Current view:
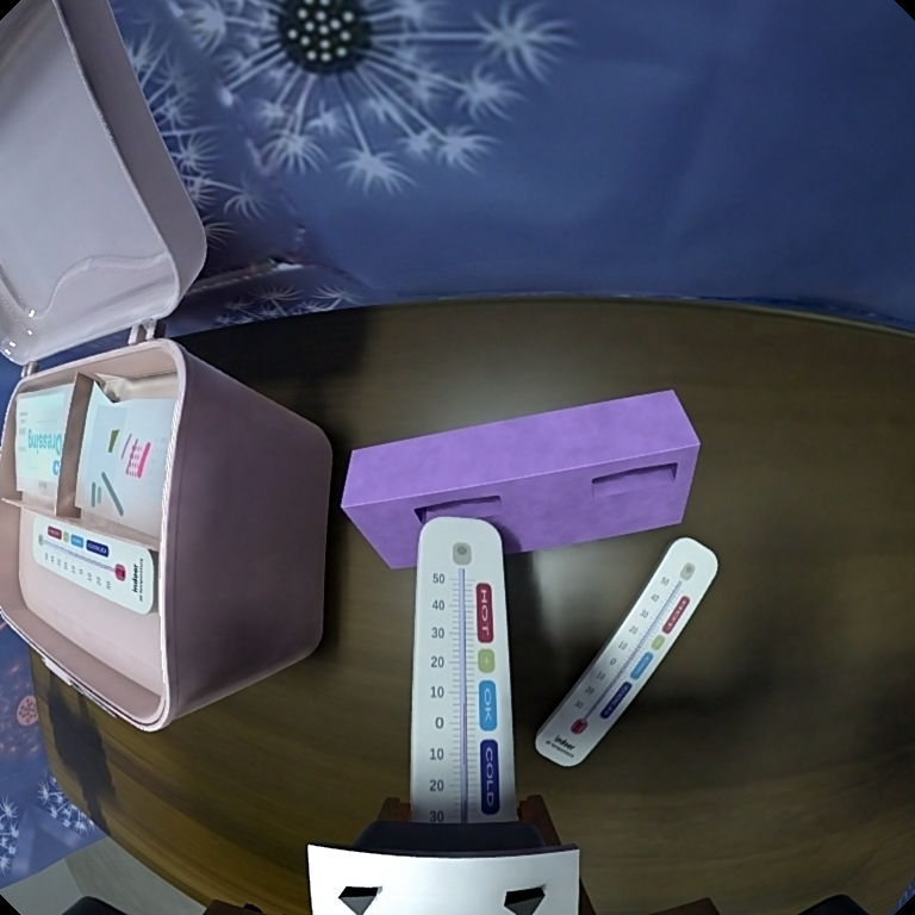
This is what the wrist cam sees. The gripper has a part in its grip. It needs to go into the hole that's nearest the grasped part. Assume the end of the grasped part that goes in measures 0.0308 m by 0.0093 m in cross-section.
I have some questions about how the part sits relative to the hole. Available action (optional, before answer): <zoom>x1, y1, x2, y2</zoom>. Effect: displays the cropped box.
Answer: <zoom>260, 410, 660, 810</zoom>
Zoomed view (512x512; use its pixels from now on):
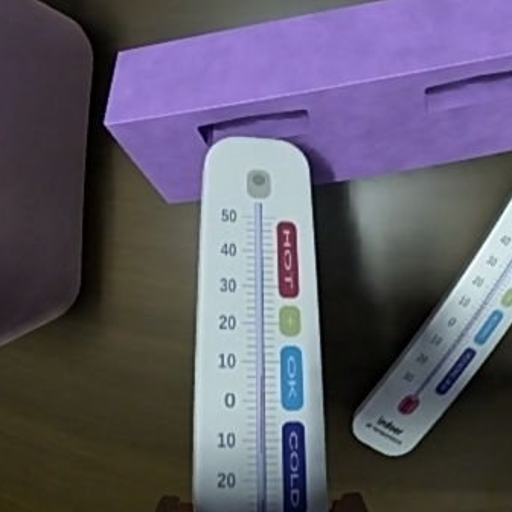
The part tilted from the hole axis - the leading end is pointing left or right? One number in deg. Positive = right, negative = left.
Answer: 0
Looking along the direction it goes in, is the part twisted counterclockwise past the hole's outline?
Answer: No.
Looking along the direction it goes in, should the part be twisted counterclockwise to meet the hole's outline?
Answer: Yes.
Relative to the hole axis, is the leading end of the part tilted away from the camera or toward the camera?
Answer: Toward
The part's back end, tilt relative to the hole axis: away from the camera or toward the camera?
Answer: Away
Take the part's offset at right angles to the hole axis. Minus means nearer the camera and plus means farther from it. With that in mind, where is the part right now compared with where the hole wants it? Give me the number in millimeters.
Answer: -3.5 mm
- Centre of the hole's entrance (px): (255, 128)
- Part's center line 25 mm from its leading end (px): (256, 218)
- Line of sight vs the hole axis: 55 degrees
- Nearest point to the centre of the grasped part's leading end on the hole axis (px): (255, 150)
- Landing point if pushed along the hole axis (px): (255, 122)
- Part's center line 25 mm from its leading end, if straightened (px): (256, 217)
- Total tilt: 2 degrees
